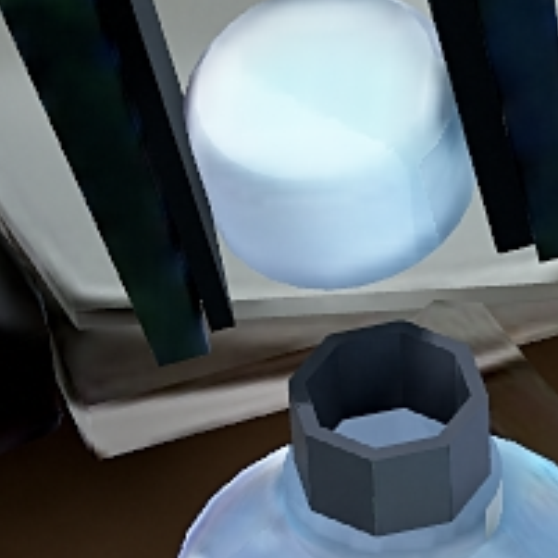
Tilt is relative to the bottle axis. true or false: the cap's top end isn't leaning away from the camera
true
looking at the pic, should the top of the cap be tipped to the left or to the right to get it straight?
right
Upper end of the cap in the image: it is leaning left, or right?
left
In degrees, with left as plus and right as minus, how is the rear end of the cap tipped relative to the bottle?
+7°
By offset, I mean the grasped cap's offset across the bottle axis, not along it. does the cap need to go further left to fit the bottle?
no
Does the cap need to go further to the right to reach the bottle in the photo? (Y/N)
Y
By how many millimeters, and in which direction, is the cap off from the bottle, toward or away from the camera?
2.9 mm toward the camera
